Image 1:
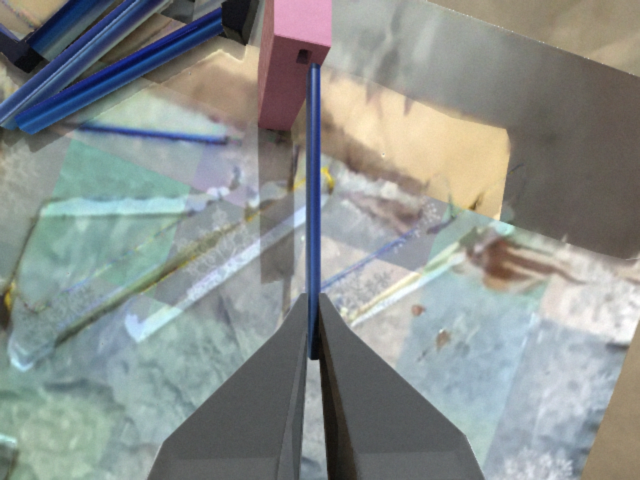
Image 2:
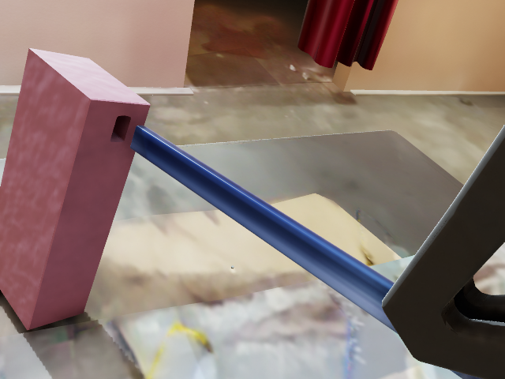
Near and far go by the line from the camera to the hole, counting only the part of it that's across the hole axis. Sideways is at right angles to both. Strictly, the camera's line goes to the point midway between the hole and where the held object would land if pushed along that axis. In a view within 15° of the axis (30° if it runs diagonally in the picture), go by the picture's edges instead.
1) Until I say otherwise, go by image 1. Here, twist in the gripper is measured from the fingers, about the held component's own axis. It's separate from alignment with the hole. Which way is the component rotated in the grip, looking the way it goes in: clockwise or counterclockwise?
clockwise
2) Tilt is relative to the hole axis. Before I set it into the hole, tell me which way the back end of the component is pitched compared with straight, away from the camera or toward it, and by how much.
Toward the camera by 6°
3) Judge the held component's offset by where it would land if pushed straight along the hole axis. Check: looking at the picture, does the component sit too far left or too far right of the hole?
Too far right
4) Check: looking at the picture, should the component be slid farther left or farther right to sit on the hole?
Farther left
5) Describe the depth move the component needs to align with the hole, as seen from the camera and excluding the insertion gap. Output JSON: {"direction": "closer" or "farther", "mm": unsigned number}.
{"direction": "closer", "mm": 2}
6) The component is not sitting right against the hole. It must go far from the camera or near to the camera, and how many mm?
Near to the camera, by 2 mm.
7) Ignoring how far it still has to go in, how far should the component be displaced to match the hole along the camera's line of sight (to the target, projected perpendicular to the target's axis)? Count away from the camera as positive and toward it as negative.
-2 mm
